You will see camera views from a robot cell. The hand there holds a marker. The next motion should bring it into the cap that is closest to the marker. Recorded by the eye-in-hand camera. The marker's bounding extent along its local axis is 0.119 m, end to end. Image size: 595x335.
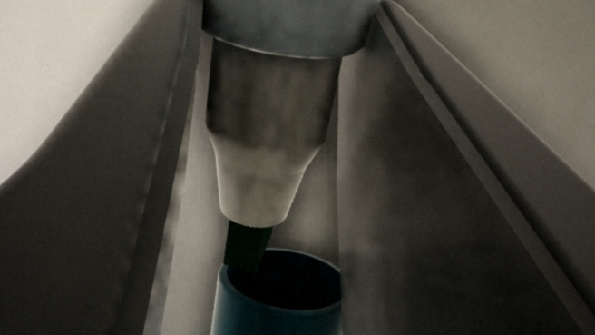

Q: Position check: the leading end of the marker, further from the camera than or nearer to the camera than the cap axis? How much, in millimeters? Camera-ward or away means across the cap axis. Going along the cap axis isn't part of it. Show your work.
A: Leading end at [244, 261], cap at [286, 278]
Gap along the axis ≈ 2.1 mm
Pushed straight in, it lands at [241, 280]
Its miss has a component of 9.2 px nearer to the camera
Scale that way ≈ 4.71 px/mm
Offset = 9.2 / 4.71 = 2.0 mm
Final answer: 2.0 mm nearer
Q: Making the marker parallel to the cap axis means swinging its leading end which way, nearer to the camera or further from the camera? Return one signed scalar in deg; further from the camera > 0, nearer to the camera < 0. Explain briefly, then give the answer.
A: If it were straight, the marker would be seen about 63° from end-on
It's seen about 60° from end-on
Its tail end leans 63 - 60 = 3° nearer to the camera, so its leading end points further from the camera
Final answer: -3
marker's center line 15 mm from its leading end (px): [265, 121]
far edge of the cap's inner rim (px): [289, 251]
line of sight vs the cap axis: 62°
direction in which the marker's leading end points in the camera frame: [-0.15, 0.91, 0.39]
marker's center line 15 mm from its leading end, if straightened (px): [264, 118]
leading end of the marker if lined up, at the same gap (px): [289, 259]
